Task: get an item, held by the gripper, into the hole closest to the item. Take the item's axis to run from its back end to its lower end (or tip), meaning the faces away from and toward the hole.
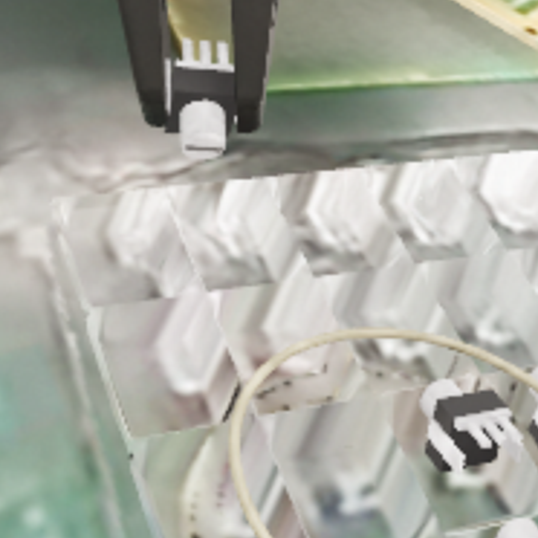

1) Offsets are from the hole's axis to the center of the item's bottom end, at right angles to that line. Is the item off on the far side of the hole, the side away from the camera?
Yes
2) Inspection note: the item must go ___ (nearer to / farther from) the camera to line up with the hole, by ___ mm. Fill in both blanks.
Nearer to, 2 mm
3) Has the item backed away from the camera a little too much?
Yes
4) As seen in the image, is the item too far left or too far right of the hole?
Too far right
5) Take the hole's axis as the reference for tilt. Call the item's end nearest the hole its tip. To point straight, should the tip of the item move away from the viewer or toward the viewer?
toward
